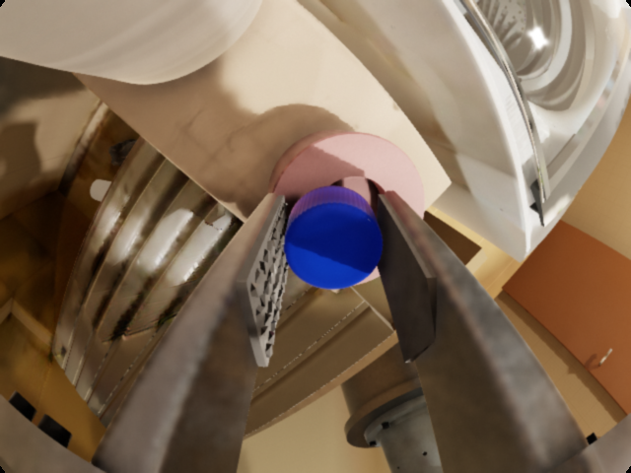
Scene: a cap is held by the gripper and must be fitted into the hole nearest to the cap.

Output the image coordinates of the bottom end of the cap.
(331, 227)

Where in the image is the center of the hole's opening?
(353, 217)

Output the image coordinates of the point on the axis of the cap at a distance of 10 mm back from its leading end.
(332, 241)

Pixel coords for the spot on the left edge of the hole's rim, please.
(312, 219)

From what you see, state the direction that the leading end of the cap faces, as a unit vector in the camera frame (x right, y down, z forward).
[0.03, -0.47, 0.88]

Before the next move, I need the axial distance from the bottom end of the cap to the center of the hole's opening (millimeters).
6.3

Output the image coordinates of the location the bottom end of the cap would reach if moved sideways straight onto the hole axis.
(358, 223)

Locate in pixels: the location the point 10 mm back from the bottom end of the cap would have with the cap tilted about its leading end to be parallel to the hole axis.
(338, 239)

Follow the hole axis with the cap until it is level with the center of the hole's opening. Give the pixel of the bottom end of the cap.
(328, 221)

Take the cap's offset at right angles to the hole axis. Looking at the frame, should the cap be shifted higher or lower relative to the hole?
Higher

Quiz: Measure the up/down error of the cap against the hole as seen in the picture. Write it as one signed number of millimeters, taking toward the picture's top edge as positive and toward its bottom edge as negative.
-1.0 mm

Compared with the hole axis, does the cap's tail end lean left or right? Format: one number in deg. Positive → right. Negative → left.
-11.3

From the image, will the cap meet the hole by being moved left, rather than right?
No

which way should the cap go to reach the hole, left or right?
right
